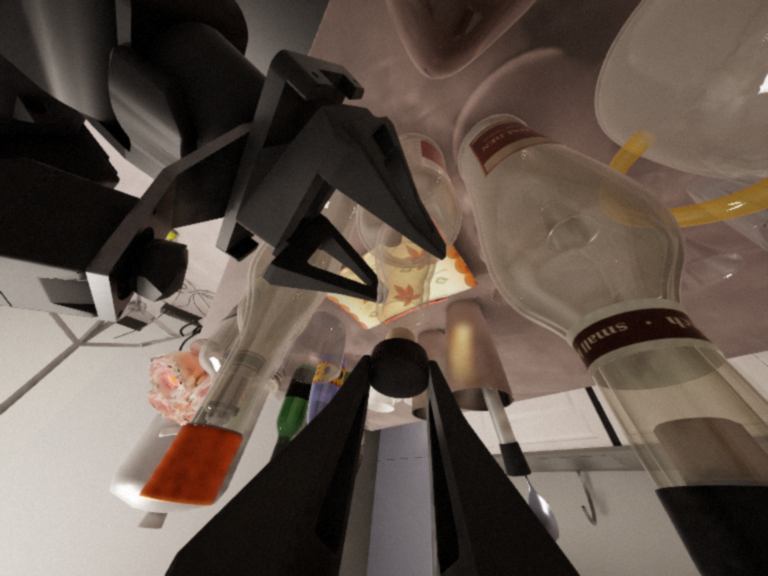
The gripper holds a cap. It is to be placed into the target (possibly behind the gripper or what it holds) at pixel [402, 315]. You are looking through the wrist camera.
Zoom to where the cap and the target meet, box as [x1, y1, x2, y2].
[300, 260, 440, 400]
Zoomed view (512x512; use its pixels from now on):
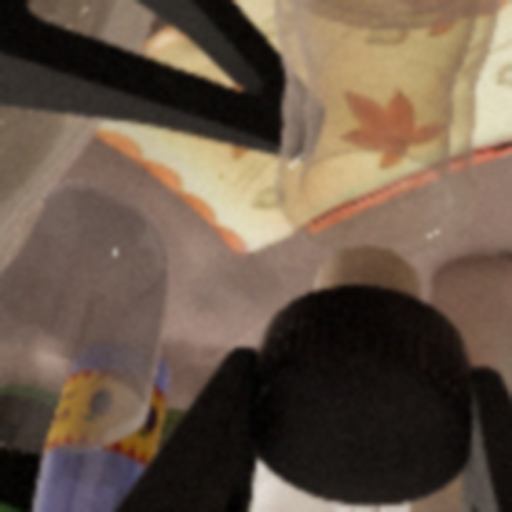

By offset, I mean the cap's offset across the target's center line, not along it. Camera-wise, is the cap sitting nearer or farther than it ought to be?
farther

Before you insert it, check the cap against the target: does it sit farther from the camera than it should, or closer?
Farther

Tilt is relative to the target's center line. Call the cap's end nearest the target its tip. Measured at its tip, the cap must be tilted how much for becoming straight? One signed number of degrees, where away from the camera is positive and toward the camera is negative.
-14°

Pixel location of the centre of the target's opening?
(373, 203)

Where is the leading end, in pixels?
(368, 281)

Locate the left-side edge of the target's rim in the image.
(297, 198)

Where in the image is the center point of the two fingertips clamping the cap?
(362, 387)

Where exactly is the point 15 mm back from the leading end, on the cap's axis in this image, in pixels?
(363, 360)

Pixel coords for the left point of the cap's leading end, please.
(316, 277)

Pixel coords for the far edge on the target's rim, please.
(371, 247)

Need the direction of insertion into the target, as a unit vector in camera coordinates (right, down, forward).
[0.10, -0.71, 0.70]

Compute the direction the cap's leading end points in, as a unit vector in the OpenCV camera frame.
[0.11, -0.52, 0.85]

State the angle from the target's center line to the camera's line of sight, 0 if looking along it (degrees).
52

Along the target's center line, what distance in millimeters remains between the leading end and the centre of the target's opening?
9.2 mm

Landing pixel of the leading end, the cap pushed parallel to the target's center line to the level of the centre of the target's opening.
(371, 230)

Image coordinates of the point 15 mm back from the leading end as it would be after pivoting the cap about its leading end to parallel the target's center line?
(362, 376)
